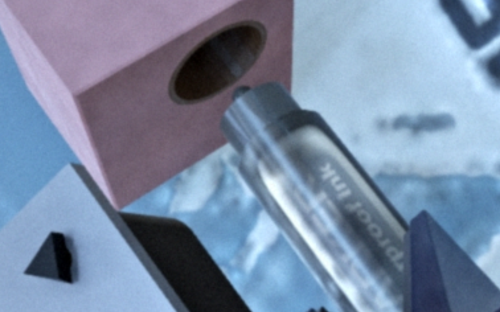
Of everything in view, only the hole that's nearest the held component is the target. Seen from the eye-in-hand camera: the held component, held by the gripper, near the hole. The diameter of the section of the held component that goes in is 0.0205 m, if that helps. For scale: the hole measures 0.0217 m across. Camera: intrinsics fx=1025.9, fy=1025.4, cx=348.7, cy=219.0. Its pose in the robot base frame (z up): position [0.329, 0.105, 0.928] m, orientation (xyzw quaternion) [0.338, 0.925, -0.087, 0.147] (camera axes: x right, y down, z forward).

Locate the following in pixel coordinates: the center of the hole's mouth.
(218, 63)

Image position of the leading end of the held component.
(237, 88)

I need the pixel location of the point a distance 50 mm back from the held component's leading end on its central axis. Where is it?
(380, 276)

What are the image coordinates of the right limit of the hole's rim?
(259, 31)

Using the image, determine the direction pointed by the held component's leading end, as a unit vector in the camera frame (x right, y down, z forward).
[-0.58, -0.75, 0.31]

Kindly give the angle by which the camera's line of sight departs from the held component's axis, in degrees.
62.1 degrees

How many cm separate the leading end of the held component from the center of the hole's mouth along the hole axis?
0.70 cm

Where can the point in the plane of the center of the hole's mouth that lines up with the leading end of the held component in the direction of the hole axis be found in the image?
(218, 64)

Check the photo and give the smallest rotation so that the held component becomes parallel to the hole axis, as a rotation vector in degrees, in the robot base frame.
[-3, 0, 0]

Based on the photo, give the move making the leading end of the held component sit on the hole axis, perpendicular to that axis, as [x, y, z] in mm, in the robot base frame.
[-0.2, 0.0, 0.1]

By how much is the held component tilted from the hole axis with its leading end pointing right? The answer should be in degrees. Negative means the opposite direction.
0.8

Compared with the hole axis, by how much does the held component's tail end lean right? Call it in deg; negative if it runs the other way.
-0.8

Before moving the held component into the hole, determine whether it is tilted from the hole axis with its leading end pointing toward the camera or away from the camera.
Away

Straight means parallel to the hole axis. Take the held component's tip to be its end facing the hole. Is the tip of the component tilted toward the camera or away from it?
away

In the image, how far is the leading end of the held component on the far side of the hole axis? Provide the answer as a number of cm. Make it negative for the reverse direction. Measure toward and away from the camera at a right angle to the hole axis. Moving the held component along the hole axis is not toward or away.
0.01
